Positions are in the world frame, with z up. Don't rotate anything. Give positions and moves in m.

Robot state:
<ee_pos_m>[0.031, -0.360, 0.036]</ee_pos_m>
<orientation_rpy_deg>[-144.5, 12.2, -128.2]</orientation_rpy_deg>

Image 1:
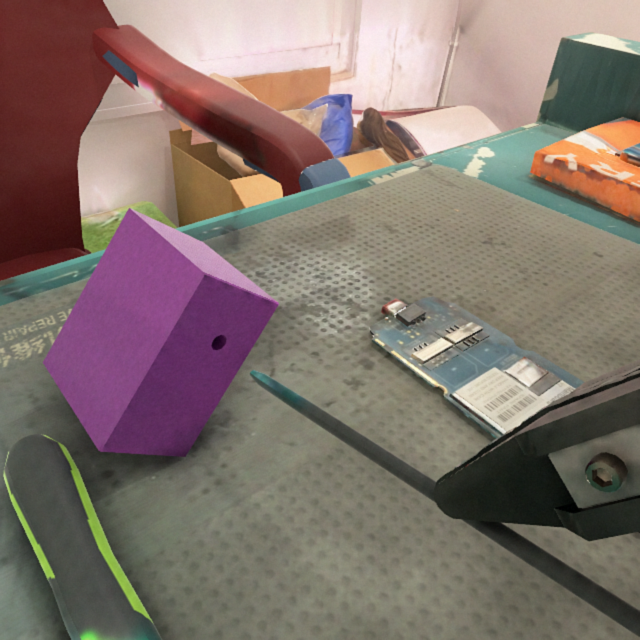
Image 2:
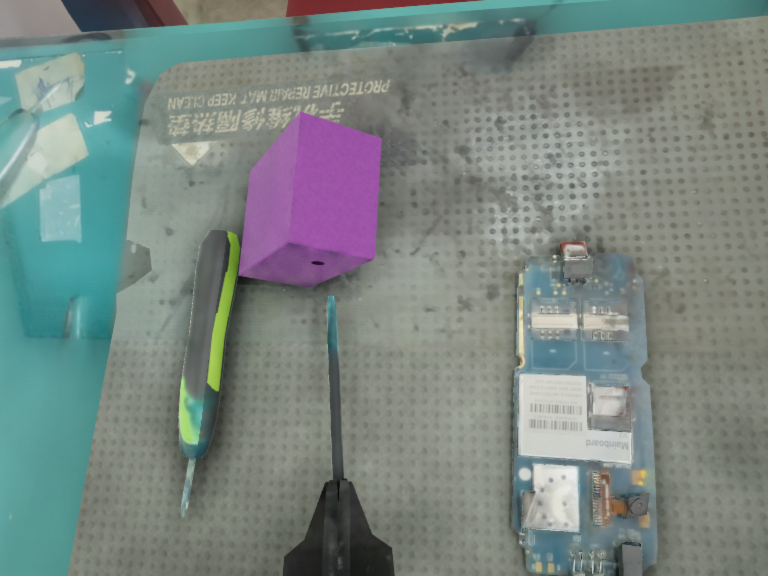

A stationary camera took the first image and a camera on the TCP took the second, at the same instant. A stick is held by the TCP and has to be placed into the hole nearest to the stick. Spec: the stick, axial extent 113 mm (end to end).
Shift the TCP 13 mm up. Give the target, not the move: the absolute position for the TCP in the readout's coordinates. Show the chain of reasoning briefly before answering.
Now at [0.031, -0.360, 0.036]
Move by [0.000, 0.000, 0.013]
x: 0.031 + 0.000 = 0.031
y: -0.360 + 0.000 = -0.360
z: 0.036 + 0.013 = 0.049
=> [0.031, -0.360, 0.049]
